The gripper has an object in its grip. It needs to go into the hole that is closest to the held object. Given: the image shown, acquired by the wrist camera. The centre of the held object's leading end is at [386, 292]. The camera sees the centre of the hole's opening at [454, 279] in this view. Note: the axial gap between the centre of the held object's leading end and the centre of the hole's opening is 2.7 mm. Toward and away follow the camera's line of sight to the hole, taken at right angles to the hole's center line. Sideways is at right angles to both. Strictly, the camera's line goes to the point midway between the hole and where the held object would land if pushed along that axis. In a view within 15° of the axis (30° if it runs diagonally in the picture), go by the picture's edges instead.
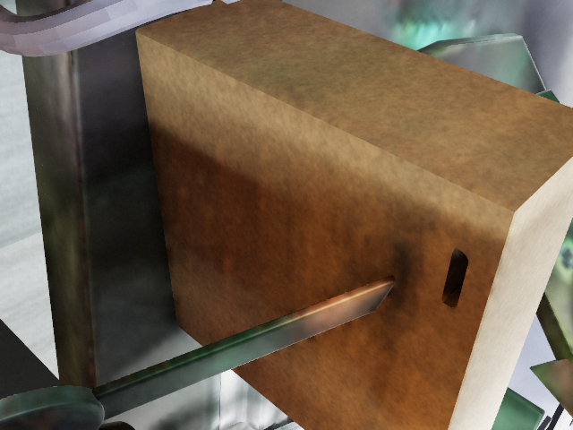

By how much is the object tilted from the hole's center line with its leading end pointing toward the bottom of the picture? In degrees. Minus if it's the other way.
17
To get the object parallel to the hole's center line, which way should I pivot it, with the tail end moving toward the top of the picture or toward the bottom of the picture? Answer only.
Down
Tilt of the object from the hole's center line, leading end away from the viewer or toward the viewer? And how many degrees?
Toward, 5 deg
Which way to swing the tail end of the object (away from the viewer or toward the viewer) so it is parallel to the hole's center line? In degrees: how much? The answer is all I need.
Toward, 5 deg
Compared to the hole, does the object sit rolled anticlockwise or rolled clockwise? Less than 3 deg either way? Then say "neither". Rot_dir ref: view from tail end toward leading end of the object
Clockwise
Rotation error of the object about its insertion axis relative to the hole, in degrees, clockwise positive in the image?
+19
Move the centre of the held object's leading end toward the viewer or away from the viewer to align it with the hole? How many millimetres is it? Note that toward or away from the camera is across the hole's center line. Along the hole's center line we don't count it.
Toward, 7.5 mm
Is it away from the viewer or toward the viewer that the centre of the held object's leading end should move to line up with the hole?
Toward
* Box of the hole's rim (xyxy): [442, 249, 468, 307]
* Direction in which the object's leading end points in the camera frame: [0.87, -0.28, 0.42]
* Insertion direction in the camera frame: [0.68, -0.46, 0.57]
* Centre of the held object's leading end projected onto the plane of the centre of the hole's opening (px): [399, 281]
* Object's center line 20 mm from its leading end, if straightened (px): [275, 392]
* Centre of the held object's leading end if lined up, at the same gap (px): [442, 291]
